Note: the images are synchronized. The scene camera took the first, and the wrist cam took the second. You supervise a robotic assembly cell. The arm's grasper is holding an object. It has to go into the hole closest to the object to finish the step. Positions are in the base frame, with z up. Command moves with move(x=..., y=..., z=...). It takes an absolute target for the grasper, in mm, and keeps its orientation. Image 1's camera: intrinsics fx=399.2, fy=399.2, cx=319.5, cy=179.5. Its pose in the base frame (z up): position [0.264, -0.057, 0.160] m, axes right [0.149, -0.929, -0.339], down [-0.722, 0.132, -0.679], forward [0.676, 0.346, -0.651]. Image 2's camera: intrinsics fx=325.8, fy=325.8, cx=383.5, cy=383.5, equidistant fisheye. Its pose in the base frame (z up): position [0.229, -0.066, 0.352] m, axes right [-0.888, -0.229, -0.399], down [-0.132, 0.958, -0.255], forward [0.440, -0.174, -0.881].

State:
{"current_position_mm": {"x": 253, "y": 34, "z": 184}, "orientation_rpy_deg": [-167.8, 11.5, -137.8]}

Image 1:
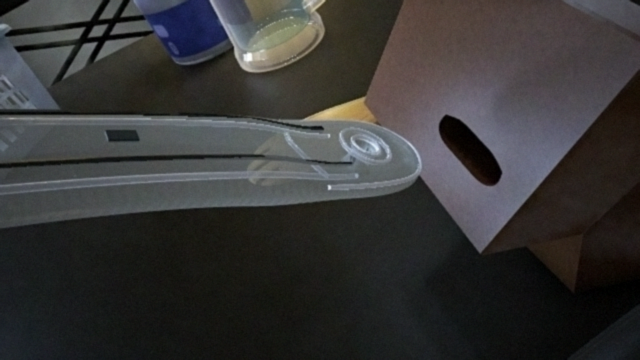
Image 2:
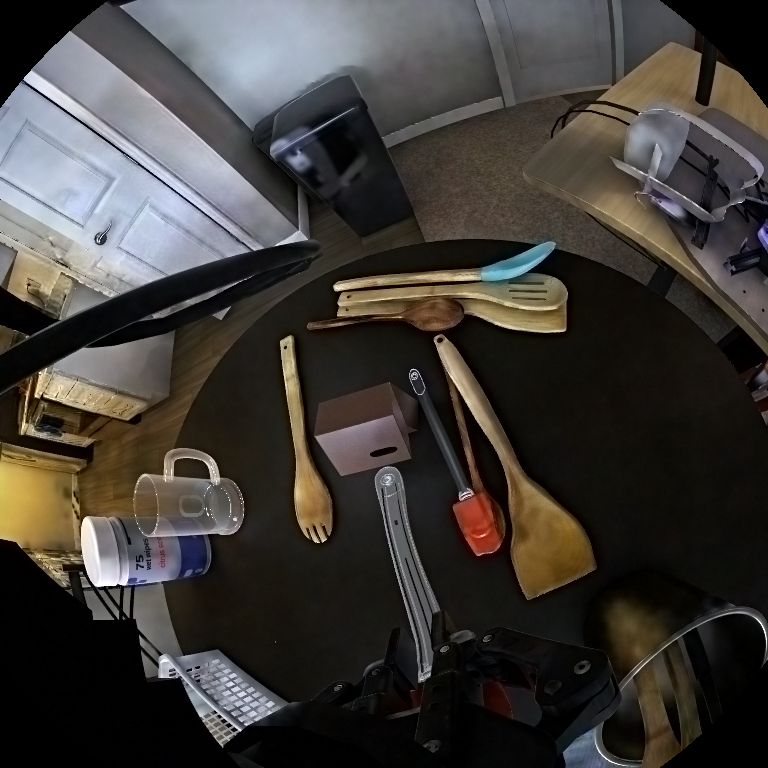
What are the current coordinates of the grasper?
{"x": 253, "y": 34, "z": 184}
